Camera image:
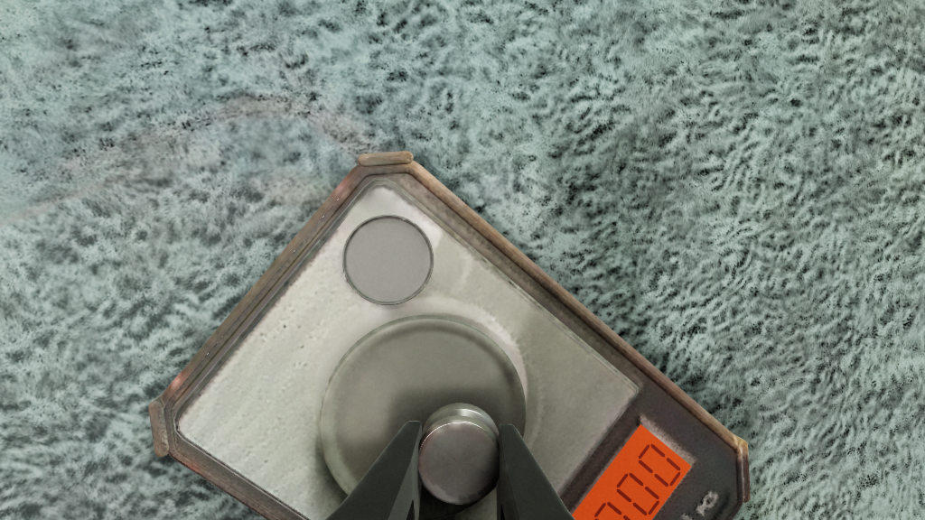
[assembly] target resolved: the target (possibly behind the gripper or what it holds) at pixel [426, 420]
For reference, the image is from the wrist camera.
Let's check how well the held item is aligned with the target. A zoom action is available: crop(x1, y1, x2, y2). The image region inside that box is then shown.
crop(170, 110, 580, 520)
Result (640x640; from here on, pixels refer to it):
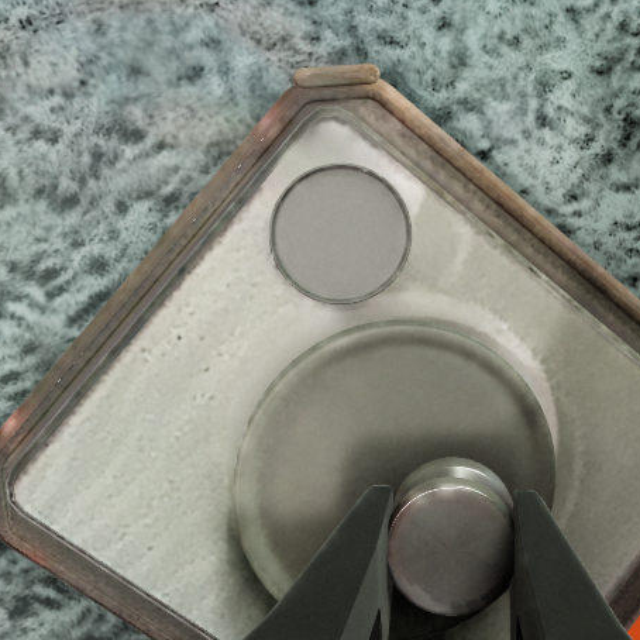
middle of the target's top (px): (400, 484)
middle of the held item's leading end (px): (453, 516)
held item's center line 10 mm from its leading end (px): (450, 548)
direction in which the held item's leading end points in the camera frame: [0.02, -0.05, 1.00]
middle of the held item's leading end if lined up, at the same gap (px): (403, 494)
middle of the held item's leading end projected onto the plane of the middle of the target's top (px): (448, 506)

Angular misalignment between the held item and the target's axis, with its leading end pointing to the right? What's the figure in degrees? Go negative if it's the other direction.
11

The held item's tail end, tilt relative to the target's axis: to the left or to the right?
left

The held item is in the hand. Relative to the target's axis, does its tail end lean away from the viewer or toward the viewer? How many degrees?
toward, 5 deg

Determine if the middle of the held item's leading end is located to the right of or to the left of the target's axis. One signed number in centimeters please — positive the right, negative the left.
0.5

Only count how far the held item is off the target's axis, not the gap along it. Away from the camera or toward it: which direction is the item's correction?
Toward the camera.
